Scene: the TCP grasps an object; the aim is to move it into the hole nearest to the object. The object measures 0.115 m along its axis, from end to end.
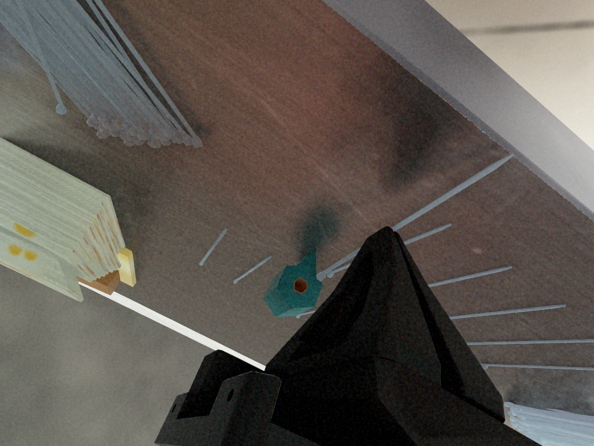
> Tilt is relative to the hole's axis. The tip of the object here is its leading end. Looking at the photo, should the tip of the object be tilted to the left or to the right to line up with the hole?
To the right.

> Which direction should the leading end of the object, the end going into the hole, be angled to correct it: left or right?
right

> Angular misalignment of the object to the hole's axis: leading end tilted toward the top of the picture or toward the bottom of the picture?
Down

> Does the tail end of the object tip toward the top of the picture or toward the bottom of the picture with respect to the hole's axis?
Up

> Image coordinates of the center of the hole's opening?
(300,285)

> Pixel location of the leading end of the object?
(318,278)

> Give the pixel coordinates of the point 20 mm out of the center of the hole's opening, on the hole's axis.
(311,278)

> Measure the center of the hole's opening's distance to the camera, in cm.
21.3 cm

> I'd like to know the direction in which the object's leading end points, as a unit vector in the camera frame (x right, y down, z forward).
[-0.52, 0.48, 0.71]

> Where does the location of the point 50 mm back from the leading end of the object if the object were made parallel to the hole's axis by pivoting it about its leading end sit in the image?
(359,250)

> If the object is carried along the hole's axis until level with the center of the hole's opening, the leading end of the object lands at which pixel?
(304,287)

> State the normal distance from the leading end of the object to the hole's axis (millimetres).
2.7 mm
